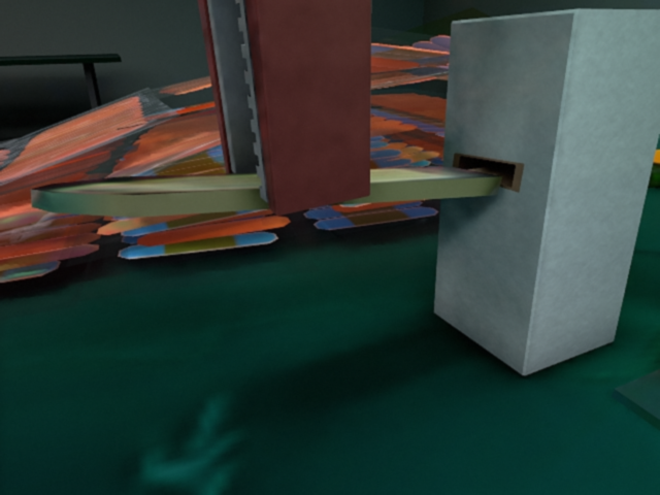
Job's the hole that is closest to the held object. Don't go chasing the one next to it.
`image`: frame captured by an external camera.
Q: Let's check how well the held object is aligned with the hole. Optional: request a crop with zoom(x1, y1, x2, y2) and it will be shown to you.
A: zoom(340, 50, 550, 260)
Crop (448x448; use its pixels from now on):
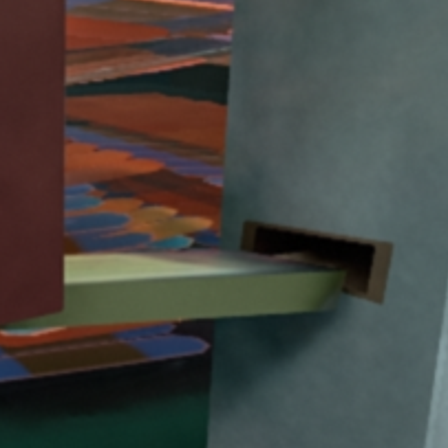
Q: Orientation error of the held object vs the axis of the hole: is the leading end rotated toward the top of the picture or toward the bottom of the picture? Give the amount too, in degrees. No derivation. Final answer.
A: down, 5°
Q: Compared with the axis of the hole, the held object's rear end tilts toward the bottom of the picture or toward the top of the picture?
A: up
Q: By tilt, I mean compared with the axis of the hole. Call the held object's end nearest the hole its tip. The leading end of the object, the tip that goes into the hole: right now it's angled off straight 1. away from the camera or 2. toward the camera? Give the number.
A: 1
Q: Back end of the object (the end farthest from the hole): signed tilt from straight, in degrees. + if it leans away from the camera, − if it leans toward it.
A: -2°
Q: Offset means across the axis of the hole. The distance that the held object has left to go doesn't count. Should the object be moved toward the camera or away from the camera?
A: toward the camera
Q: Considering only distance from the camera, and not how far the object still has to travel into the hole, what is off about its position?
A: It is too far from the camera
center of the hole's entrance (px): (308, 253)
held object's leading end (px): (287, 274)
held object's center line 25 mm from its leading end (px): (108, 281)
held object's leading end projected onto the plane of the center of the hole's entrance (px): (297, 272)
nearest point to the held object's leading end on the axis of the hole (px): (298, 254)
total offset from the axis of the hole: 3 mm
